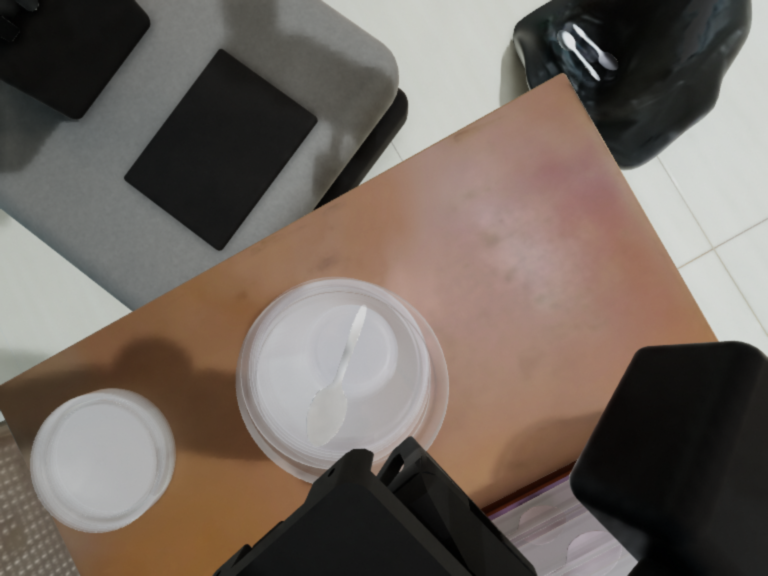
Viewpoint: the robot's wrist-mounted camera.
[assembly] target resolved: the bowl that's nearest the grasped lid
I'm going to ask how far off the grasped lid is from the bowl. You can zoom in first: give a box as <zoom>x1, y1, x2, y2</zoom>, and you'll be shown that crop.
<zoom>110, 110, 550, 550</zoom>
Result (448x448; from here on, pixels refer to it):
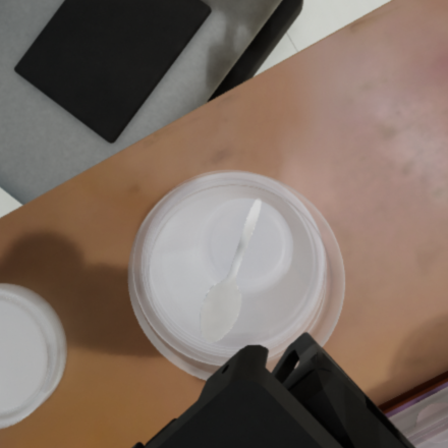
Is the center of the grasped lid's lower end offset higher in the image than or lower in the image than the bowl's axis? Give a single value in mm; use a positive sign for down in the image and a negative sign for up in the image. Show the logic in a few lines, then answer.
Leading end at x=236, y=277, bowl at x=228, y=267
Gap along the axis ≈ 9.8 mm
Pushed straight on, it lands at x=239, y=272
Its miss has a component of 4.9 px down in the image
Scale that way ≈ 1.69 px/mm
Offset = 4.9 / 1.69 = 2.9 mm
Answer: 2.9
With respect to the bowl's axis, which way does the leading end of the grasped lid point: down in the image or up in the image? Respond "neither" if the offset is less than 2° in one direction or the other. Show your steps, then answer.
Leading end at x=236, y=277
10 mm back along its center line: x=232, y=284
If it were straight, that would be at x=233, y=282
The difference has a component of 2.1 px down in the image
At about 1.9 px/mm, that's 2.1 / 1.9 = 1.1 mm
Its tail end leans asin(1.1 / 10) = 6° that way, so its leading end points up in the image
Answer: Up
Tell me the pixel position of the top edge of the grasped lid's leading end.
x=234, y=171
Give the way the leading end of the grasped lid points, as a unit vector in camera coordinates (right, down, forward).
[0.06, -0.08, 0.99]
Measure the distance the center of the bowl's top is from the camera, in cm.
19.5 cm
